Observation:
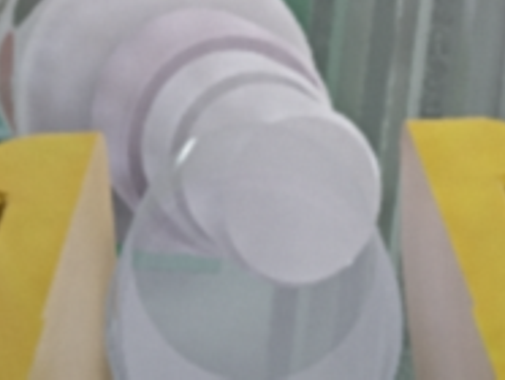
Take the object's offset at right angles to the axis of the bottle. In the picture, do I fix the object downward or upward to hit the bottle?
Fix it upward in the picture.

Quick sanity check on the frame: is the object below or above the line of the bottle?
Below

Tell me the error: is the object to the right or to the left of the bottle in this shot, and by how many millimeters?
To the left, 4.9 millimeters

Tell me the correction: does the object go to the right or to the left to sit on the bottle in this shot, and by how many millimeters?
To the right, 4.9 millimeters

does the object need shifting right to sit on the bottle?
yes

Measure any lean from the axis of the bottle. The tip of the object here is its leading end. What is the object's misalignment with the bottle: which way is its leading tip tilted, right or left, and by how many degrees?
Right, 14 degrees

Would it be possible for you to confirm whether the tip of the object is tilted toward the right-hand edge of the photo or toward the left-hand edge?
It is tilted toward the right-hand edge.

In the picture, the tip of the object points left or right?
right

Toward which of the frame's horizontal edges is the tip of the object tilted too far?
Toward the bottom edge

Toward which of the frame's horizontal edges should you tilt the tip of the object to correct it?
Toward the top edge
